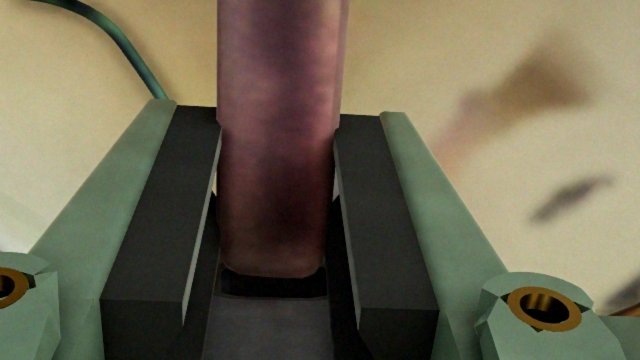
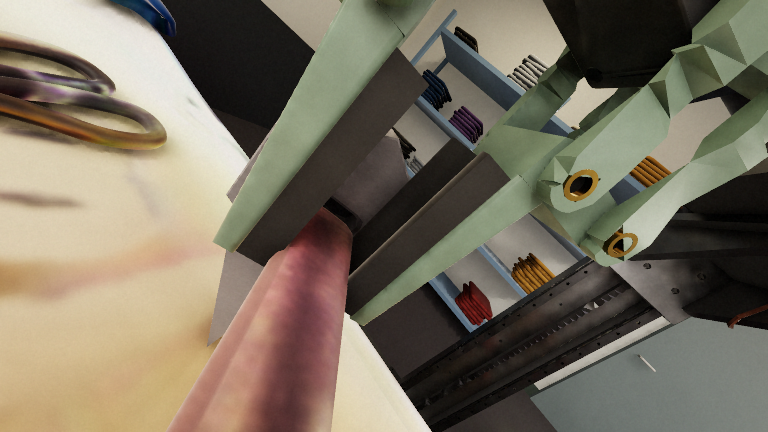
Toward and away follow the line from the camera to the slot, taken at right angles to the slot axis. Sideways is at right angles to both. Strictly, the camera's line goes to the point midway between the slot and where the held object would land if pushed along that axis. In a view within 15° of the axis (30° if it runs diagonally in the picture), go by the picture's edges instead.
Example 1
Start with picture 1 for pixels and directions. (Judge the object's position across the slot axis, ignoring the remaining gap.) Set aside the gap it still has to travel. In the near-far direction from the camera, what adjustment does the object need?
Move it nearer the camera.
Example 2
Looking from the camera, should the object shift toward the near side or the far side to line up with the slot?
Near side
